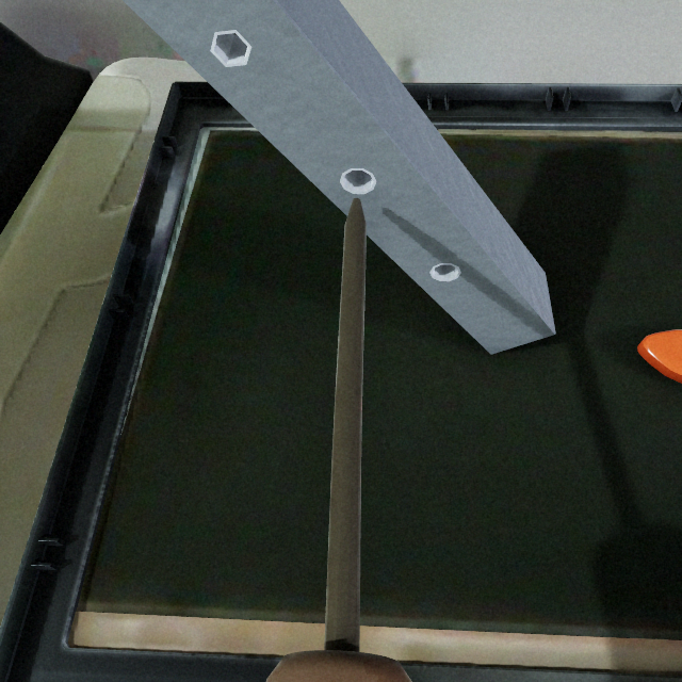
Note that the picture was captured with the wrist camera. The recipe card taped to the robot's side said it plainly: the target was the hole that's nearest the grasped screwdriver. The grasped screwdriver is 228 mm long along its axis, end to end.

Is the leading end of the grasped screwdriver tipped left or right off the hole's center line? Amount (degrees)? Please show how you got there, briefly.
Leading end at (356, 201)
50 mm back along its center line: (351, 358)
If it were straight, that would be at (348, 368)
The difference has a component of 2.0 px right
At about 4.72 px/mm, that's 2.0 / 4.72 = 0.4 mm
Its tail end leans asin(0.4 / 50) = 0° that way
Answer: 0°

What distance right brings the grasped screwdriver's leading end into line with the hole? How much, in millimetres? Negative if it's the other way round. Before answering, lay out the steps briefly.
Leading end at (356, 201), hole at (358, 181)
Gap along the axis ≈ 4.8 mm
Pushed straight in, it lands at (357, 188)
Its miss has a component of 0.6 px left
Scale that way ≈ 3.82 px/mm
Offset = 0.6 / 3.82 = 0.2 mm
Answer: 0.2

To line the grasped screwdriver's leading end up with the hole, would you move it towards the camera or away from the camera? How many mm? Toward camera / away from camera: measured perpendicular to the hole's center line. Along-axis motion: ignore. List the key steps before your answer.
Leading end at (356, 201), hole at (358, 181)
Gap along the axis ≈ 4.8 mm
Pushed straight in, it lands at (357, 188)
Its miss has a component of 7.0 px away from the camera
Scale that way ≈ 2.89 px/mm
Offset = 7.0 / 2.89 = 2.4 mm
Answer: towards, 2.4 mm

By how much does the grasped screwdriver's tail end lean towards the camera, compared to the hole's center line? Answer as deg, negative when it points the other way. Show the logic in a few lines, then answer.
If it were straight, the grasped screwdriver would be seen about 44° from end-on
It's seen about 40° from end-on
Its tail end leans 44 - 40 = 4° towards the camera, so its leading end points away from the camera
Answer: 4

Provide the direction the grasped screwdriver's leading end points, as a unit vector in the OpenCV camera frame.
[0.04, -0.80, 0.60]

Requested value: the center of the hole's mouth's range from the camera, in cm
16.3 cm

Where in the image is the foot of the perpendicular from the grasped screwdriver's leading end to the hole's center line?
(357, 194)
